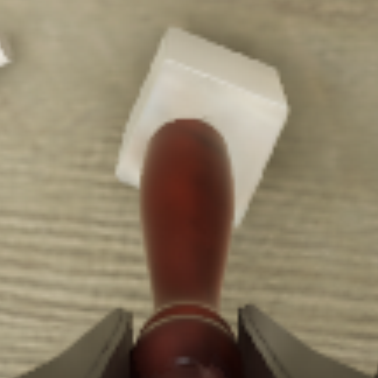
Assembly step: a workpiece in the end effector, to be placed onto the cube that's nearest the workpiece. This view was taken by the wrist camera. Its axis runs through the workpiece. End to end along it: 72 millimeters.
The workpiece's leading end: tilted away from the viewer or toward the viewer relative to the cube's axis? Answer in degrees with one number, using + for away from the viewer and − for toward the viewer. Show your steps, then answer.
Leading end at (186, 154)
50 mm back along its center line: (188, 319)
If it were straight, that would be at (188, 276)
The difference has a component of 44.9 px away from the viewer
At about 5.97 px/mm, that's 44.9 / 5.97 = 7.5 mm
Its rear end leans asin(7.5 / 50) = 9° that way, so its leading end points toward the viewer
Answer: -9
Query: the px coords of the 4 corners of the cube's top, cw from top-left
(165, 59), (291, 110), (238, 231), (113, 180)
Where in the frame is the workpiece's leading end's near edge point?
(185, 115)
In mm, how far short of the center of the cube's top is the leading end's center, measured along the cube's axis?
3.2 mm
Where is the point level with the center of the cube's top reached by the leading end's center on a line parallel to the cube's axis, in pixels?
(186, 148)
